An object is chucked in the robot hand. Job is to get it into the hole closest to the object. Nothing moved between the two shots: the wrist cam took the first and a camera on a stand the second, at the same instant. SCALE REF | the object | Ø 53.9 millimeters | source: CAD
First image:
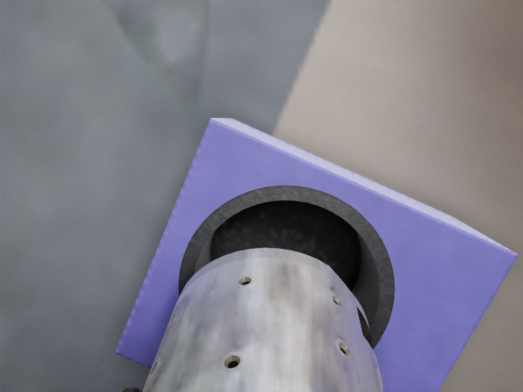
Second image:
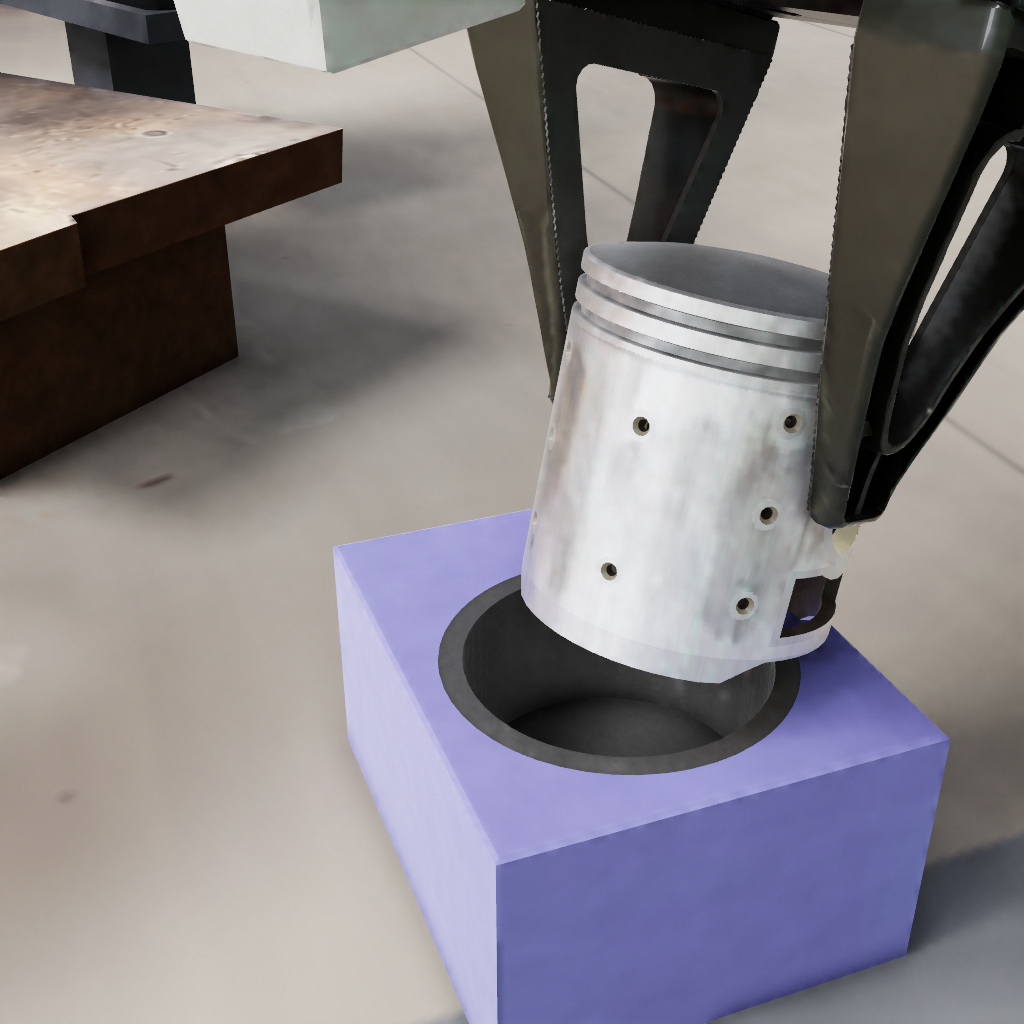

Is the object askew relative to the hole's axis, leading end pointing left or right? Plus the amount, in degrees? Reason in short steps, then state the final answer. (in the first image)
Leading end at (269, 331)
10 mm back along its center line: (267, 357)
If it were straight, that would be at (267, 350)
The difference has a component of 0.2 px left
At about 3.89 px/mm, that's 0.2 / 3.89 = 0.1 mm
Its tail end leans asin(0.1 / 10) = 1° that way, so its leading end points right
So: 1 degree right
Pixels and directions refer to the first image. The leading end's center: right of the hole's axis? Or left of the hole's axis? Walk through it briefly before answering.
Leading end at (269, 331), hole at (285, 291)
Gap along the axis ≈ 7.9 mm
Pushed straight in, it lands at (270, 318)
Its miss has a component of 14.3 px left
Scale that way ≈ 3.38 px/mm
Offset = 14.3 / 3.38 = 4.2 mm
So: left
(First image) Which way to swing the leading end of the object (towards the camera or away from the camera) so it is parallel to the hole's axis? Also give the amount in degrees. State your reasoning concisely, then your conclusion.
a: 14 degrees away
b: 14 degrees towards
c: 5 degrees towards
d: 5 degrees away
If it were straight, the object would be seen about 28° from end-on
It's seen about 42° from end-on
Its tail end leans 42 - 28 = 14° away from the camera, so its leading end points towards the camera
So: a
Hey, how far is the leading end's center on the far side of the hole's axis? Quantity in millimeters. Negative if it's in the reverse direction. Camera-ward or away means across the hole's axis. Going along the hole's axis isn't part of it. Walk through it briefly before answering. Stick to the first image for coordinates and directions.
The first image: leading end at (269, 331), hole at (285, 291)
The second image: leading end at (670, 609), hole at (617, 655)
Let g be the gap along the axis, d the offset away from the first image's camera, and s the offset to the right in the first image
s ≈ -4.2 mm
In the first image it looks 10.7 mm out along the axis: 0.39 g + 0.92 d + 0.04 s = 10.7
In the second image it looks 8.5 mm out along the axis: 0.81 g + 0.44 d + 0.38 s = 8.5
Solving: g = 7.9 mm, d = 8.5 mm
So: +8.5
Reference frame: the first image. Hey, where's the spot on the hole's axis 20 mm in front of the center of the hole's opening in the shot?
(285, 324)
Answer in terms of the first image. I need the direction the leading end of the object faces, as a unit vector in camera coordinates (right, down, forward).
[0.06, -0.41, 0.91]
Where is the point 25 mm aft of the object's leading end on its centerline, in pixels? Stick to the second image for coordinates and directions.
(702, 476)
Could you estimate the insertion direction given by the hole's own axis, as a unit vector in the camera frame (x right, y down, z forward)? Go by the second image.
[0.00, 0.87, 0.49]
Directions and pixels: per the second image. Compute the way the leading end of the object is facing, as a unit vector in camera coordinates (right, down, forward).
[-0.17, 0.92, 0.34]
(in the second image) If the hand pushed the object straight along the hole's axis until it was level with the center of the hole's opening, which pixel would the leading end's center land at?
(667, 646)
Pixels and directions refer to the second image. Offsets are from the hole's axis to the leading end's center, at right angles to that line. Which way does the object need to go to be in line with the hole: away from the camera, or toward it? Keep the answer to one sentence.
It needs to go toward the camera.
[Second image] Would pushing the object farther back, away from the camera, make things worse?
Yes
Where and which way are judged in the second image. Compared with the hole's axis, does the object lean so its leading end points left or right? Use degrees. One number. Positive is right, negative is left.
-9
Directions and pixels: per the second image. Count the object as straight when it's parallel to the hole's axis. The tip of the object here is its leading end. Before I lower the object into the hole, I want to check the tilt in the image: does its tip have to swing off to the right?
Yes
